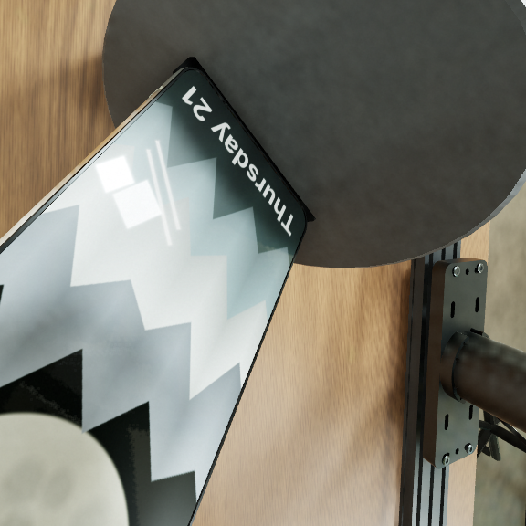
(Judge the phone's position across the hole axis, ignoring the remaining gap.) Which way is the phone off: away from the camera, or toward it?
toward
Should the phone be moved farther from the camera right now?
Yes
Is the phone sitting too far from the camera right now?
No
